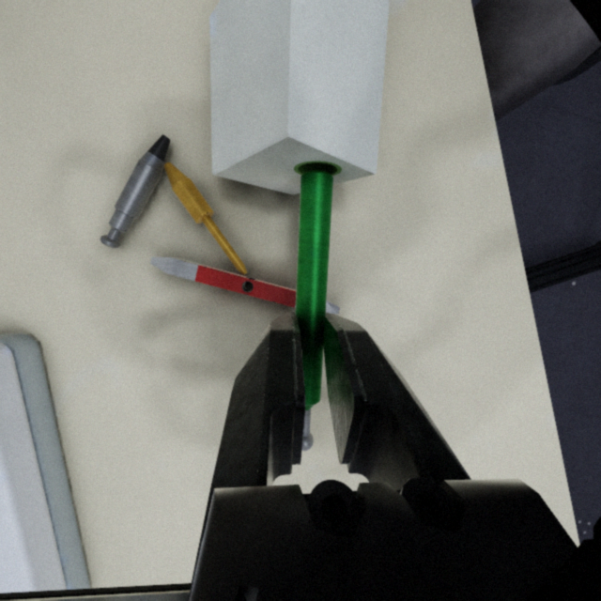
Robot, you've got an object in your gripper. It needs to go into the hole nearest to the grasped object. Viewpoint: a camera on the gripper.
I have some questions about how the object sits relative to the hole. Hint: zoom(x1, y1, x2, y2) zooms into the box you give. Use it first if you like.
zoom(240, 120, 390, 270)
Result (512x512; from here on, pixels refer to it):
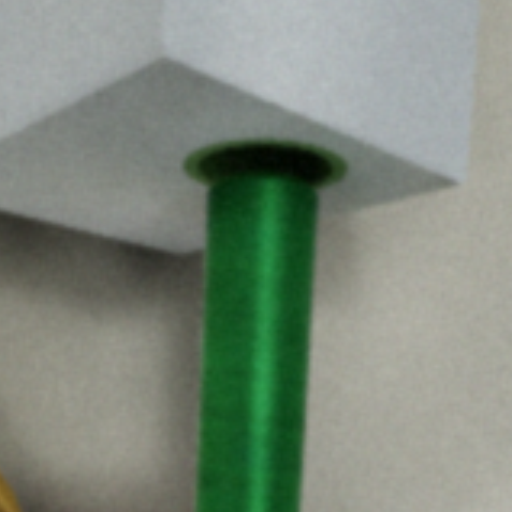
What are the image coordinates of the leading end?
[263, 187]
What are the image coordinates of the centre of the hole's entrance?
[264, 169]
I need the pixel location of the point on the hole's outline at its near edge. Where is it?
[265, 144]
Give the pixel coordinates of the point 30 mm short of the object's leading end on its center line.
[249, 469]
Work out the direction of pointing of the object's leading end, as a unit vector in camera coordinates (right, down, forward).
[0.04, -0.99, -0.14]
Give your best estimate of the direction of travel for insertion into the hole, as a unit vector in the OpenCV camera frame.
[0.04, -0.99, -0.15]
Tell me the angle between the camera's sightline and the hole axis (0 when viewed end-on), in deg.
72°
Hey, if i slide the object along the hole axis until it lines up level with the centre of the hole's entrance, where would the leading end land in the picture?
[263, 177]
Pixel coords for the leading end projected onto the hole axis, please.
[264, 179]
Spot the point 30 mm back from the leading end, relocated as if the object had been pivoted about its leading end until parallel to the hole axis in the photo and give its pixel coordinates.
[251, 469]
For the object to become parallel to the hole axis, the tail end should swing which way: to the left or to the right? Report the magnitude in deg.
0°
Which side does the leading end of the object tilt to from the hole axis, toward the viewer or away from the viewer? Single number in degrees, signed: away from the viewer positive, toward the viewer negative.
1
